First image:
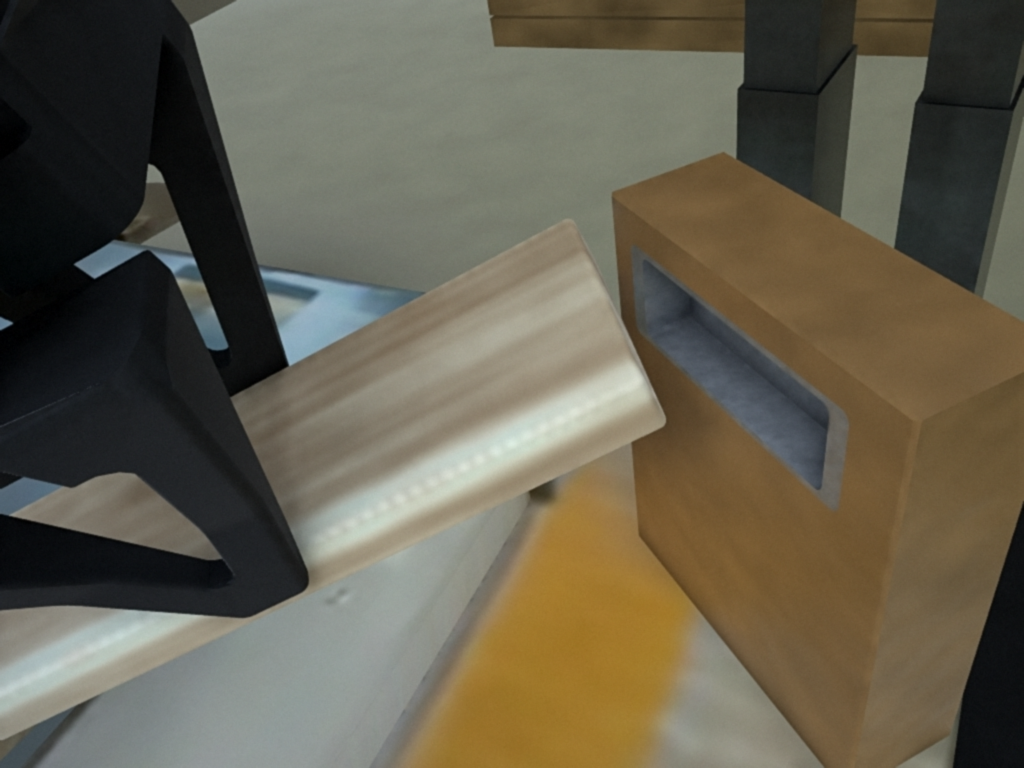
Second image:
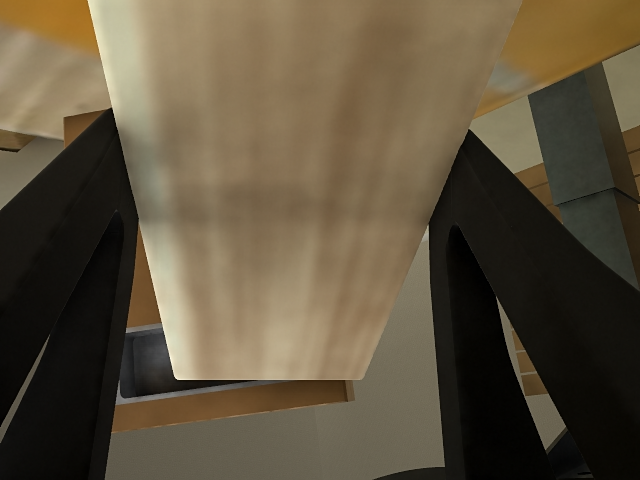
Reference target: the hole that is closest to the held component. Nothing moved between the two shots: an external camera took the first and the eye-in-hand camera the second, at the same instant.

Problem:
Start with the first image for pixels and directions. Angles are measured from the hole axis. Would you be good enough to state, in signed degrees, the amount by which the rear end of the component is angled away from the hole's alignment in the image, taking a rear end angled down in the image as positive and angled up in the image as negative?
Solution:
+4°
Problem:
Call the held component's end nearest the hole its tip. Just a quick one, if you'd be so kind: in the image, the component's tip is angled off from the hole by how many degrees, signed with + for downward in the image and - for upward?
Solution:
-4°
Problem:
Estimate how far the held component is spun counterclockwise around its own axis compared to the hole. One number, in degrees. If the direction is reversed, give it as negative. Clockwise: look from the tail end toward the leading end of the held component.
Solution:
-5
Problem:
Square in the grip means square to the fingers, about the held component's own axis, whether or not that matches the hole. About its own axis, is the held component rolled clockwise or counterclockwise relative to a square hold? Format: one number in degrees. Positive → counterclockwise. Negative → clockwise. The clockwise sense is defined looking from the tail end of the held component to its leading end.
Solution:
+1
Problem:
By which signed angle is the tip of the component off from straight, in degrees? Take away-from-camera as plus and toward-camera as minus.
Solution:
-25°
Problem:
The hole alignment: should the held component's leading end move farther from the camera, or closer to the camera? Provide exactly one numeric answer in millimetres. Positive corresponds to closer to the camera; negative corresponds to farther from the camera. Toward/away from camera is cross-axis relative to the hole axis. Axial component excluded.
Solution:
+12
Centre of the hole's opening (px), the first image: x=723, y=364
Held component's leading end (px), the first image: x=616, y=312
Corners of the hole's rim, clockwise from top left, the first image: x=641, y=256, x=830, y=407, x=820, y=494, x=646, y=333
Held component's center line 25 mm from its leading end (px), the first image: x=497, y=372
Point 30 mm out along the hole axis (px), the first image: x=571, y=430
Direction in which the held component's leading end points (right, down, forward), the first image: [0.88, -0.44, -0.18]
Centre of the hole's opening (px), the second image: x=207, y=353
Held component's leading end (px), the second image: x=270, y=356
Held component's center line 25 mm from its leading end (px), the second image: x=275, y=310
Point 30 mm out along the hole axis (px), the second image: x=167, y=345
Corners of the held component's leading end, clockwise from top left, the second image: x=178, y=330, x=359, y=332, x=364, y=381, x=173, y=381
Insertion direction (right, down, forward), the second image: [0.13, 0.24, 0.96]
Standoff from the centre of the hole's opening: 10 mm
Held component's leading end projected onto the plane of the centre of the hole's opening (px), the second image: x=278, y=358
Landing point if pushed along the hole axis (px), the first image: x=661, y=294
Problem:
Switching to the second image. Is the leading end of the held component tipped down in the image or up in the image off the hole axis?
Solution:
Down
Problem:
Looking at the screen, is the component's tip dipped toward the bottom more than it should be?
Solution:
Yes
